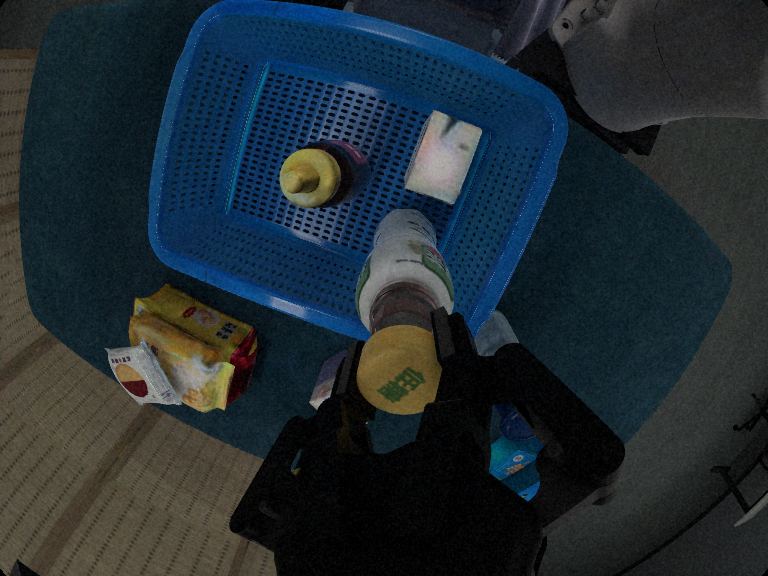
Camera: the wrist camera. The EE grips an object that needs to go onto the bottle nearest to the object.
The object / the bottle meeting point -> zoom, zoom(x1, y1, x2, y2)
zoom(310, 260, 450, 400)
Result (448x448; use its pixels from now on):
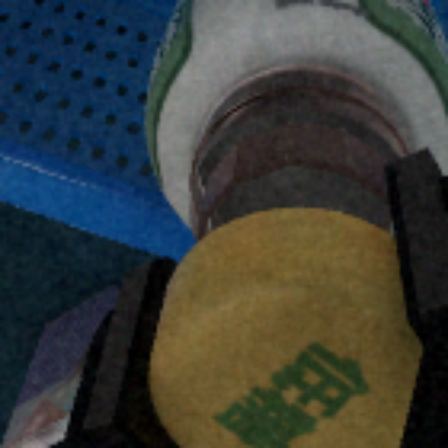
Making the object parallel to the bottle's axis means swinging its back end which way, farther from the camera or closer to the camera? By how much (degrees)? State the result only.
3° closer
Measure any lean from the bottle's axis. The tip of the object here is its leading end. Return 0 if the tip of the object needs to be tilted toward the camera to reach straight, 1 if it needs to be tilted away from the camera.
1
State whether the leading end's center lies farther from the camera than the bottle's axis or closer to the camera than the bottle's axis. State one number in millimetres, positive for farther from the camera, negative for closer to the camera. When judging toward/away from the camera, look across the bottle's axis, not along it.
1
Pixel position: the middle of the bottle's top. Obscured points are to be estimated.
(301, 253)
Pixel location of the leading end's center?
(301, 323)
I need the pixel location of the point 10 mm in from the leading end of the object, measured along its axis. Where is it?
(298, 367)
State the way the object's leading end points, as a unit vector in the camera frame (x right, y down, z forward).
[0.10, -0.43, 0.90]
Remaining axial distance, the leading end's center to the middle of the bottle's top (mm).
18 mm
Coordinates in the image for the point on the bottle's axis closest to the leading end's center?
(300, 320)
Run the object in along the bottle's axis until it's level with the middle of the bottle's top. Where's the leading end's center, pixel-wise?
(302, 256)
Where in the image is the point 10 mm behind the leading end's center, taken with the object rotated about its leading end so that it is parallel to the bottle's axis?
(301, 365)
